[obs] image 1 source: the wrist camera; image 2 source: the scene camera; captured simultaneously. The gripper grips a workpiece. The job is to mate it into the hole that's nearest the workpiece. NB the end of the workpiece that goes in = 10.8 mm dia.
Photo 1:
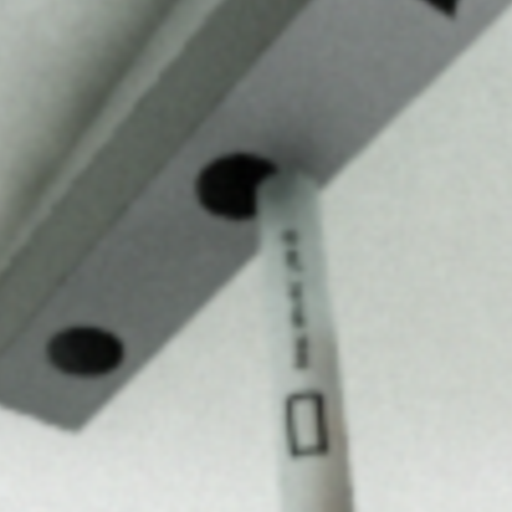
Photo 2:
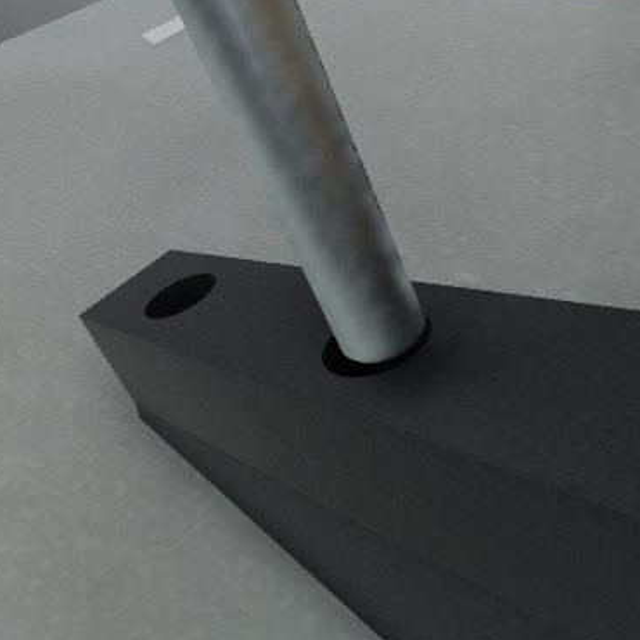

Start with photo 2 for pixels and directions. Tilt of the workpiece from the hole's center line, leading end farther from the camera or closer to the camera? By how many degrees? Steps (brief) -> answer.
If it were straight, the workpiece would be seen about 58° from end-on
It's seen about 59° from end-on
Its rear end leans 59 - 58 = 1° farther from the camera, so its leading end points closer to the camera
Answer: 1° closer
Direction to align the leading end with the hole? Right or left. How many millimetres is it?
1.2 mm left
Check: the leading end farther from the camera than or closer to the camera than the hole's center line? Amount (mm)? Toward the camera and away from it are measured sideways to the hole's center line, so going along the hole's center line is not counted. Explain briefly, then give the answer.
Photo 2: leading end at (385, 339), hole at (375, 340)
Photo 1: leading end at (286, 189), hole at (239, 187)
Let g be the gap along the axis, d the offset away from photo 2's camera, and s the offset to the right in photo 2
s ≈ 1.2 mm
In photo 2 it looks -0.3 mm out along the axis: 0.85 g + 0.53 d = -0.3
In photo 1 it looks 8.0 mm across the axis (right is positive): -0.97 d - 0.22 s = 8.0
Solving: g = 5.0 mm, d = -8.5 mm
Answer: 8.5 mm closer
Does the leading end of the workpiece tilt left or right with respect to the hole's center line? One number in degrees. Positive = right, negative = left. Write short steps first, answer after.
Leading end at (385, 339)
30 mm back along its center line: (284, 111)
If it were straight, that would be at (294, 108)
The difference has a component of 10.4 px left
At about 9.86 px/mm, that's 10.4 / 9.86 = 1.1 mm
Its rear end leans asin(1.1 / 30) = 2° that way, so its leading end points right
Answer: 2
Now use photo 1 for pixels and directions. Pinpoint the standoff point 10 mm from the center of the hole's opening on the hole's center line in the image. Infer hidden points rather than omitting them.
(243, 225)
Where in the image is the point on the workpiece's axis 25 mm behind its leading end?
(298, 298)
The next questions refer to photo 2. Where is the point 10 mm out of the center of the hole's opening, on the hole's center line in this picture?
(351, 280)
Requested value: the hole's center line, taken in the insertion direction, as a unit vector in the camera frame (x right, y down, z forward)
[0.39, 0.79, 0.48]
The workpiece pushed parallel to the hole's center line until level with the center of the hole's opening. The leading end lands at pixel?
(397, 370)
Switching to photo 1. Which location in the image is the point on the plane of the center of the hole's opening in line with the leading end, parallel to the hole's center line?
(284, 171)
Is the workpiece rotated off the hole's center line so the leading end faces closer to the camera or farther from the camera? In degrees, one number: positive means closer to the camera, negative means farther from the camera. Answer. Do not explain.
2
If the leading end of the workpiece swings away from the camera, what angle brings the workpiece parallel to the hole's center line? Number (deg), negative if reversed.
2
